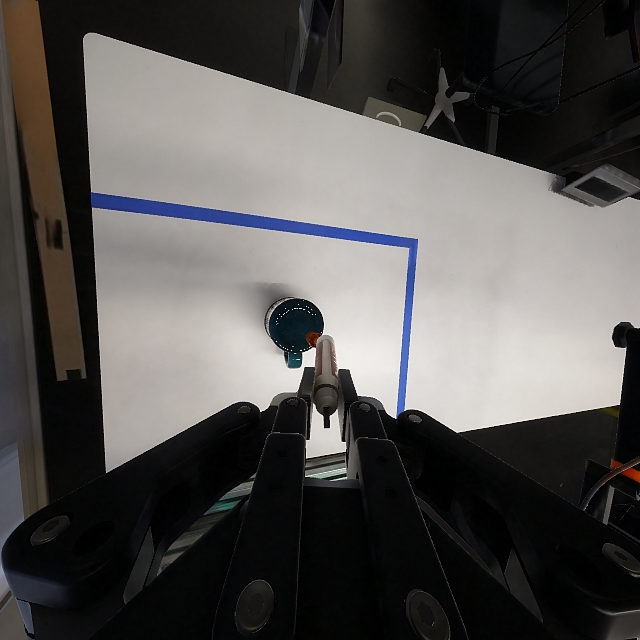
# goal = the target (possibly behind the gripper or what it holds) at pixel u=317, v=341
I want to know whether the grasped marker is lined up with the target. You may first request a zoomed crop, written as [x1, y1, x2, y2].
[280, 300, 380, 400]
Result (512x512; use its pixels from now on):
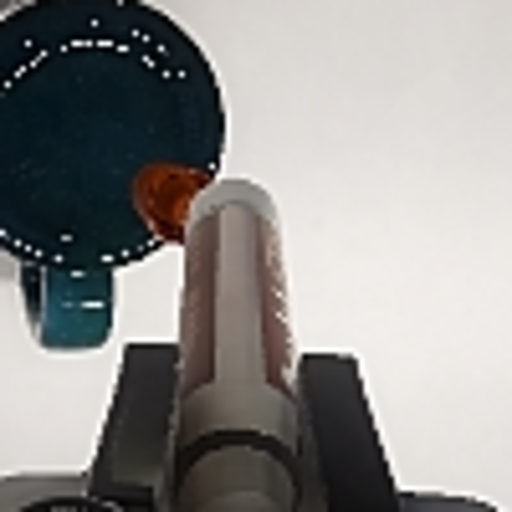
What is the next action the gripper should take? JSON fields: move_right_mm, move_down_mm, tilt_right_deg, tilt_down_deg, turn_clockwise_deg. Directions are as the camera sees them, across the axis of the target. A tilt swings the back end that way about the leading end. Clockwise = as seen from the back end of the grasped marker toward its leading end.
{"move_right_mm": 1.5, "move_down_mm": 5.0, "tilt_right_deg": 17, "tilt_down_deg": -8, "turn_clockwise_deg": 0}
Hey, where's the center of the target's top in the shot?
(190, 211)
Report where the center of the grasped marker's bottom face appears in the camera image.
(233, 221)
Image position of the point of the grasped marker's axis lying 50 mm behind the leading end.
(234, 332)
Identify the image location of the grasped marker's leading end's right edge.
(280, 223)
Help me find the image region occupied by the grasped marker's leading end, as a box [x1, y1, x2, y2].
[187, 177, 279, 264]
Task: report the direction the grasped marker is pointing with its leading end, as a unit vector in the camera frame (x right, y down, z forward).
[0.02, -0.22, 0.97]
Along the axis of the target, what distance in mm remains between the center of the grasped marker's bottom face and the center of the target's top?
Can't tell exactly at this size: roughly 33 to 59 mm. A closer look would settle it.
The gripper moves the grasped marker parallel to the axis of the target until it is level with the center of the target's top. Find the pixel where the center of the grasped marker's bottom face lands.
(183, 189)
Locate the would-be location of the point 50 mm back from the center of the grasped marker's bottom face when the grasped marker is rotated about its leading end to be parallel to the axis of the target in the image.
(334, 285)
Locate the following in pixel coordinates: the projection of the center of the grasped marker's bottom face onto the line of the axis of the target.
(240, 246)
